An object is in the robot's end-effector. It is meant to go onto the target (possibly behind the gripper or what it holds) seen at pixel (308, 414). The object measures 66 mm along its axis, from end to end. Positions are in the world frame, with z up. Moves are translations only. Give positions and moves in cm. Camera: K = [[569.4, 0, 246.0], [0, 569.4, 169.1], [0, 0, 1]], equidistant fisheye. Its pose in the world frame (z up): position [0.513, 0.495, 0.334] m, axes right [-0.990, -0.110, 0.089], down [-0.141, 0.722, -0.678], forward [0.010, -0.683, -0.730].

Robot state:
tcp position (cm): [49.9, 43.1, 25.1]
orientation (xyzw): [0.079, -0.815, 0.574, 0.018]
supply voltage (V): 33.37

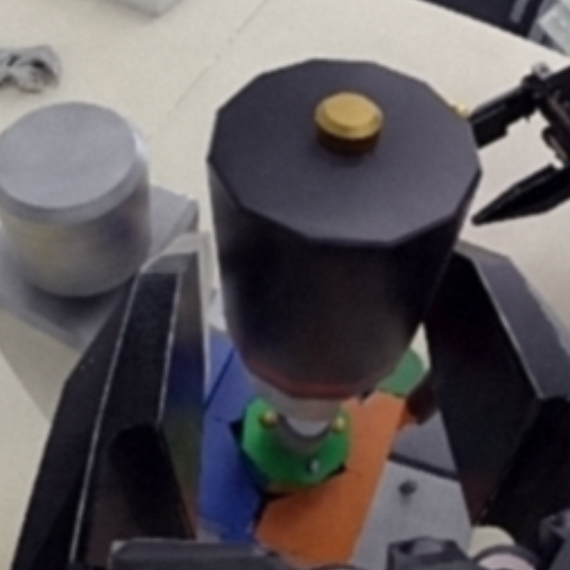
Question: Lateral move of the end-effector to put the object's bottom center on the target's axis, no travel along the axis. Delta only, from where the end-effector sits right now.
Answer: [-0.4, 0.3, 0.0]
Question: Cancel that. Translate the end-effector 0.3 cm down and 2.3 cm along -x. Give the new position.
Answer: [47.6, 43.1, 24.8]
